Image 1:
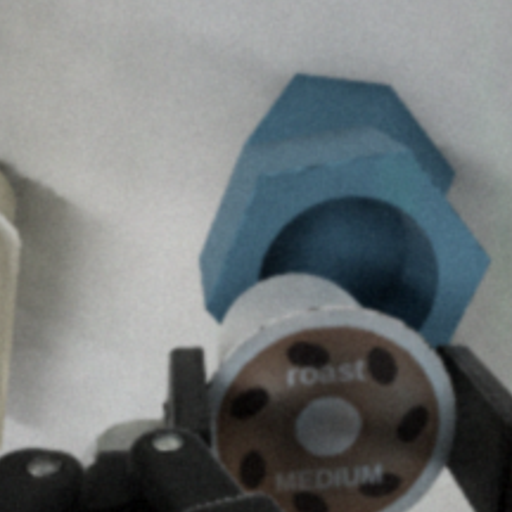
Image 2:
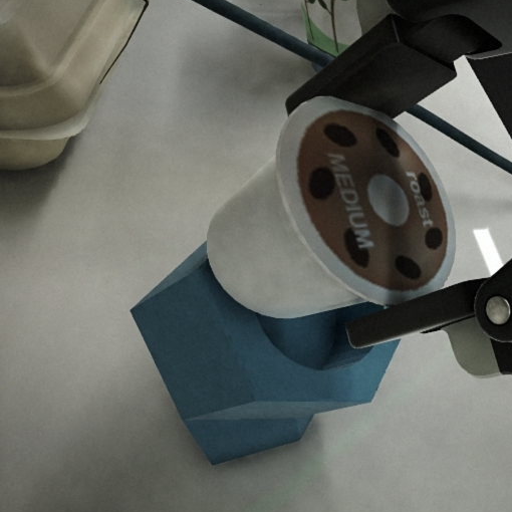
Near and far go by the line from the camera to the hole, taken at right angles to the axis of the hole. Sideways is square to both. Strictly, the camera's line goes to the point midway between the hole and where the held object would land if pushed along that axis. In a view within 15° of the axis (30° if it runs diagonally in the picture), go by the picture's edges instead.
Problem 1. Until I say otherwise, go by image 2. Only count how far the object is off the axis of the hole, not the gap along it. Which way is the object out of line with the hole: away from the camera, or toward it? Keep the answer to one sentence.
It is out of line toward the camera.
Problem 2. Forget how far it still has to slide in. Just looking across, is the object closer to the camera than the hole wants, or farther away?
closer
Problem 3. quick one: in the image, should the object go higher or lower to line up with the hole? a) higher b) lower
b
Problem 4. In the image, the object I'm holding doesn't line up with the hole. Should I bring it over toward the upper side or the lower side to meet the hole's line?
lower
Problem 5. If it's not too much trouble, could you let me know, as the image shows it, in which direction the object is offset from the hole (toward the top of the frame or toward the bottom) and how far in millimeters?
Toward the top of the frame, 17 mm
